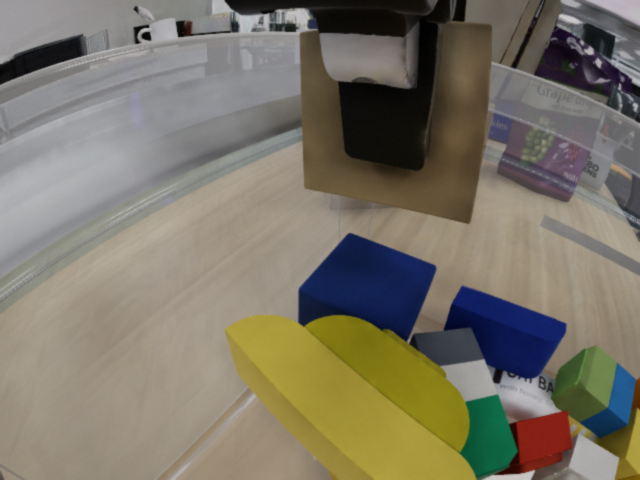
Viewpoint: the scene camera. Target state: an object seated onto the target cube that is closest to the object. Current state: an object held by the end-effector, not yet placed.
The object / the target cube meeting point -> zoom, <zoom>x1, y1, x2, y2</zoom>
<zoom>250, 130, 570, 450</zoom>
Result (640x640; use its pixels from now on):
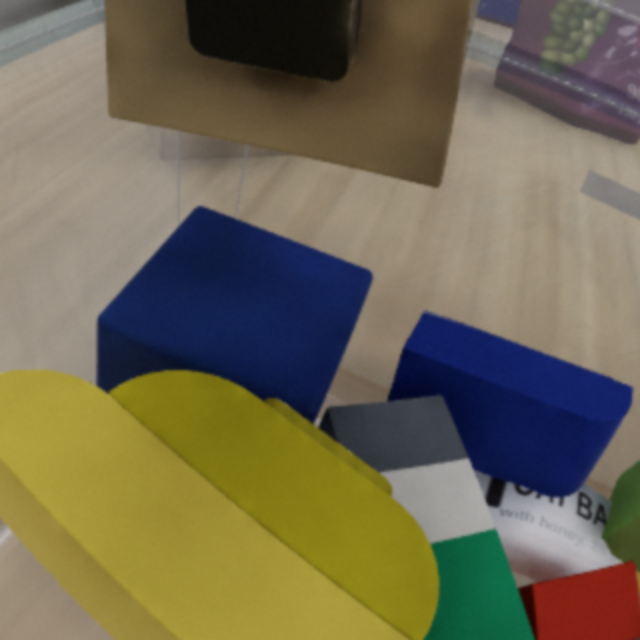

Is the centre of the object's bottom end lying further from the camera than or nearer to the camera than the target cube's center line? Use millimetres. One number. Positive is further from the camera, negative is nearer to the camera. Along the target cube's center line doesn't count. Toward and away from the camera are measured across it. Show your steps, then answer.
Lower end at (303, 97), target cube at (248, 291)
Gap along the axis ≈ 49.3 mm
Pushed straight on, it lands at (258, 294)
Its miss has a component of 0.1 px nearer to the camera
Scale that way ≈ 2.97 px/mm
Offset = 0.1 / 2.97 = 0.0 mm
=> 0.0

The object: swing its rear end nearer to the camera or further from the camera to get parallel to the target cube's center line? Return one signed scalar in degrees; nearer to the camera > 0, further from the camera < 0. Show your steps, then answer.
If it were straight, the object would be seen about 66° from end-on
It's seen about 71° from end-on
Its rear end leans 71 - 66 = 5° further from the camera, so its lower end points nearer to the camera
=> 5

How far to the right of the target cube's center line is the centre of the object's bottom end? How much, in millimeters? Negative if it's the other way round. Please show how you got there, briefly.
Lower end at (303, 97), target cube at (248, 291)
Gap along the axis ≈ 49.3 mm
Pushed straight on, it lands at (258, 294)
Its miss has a component of 10.5 px to the right
Scale that way ≈ 4.37 px/mm
Offset = 10.5 / 4.37 = 2.4 mm
=> 2.4

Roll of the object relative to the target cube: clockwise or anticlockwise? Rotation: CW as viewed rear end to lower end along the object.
Clockwise

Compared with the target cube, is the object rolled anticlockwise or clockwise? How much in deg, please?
4° clockwise

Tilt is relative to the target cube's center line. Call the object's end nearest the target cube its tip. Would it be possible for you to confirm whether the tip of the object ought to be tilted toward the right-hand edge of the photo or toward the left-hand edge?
It ought to be tilted toward the left-hand edge.

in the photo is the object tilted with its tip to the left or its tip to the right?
right

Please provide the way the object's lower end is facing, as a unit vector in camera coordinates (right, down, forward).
[0.05, 0.87, 0.50]
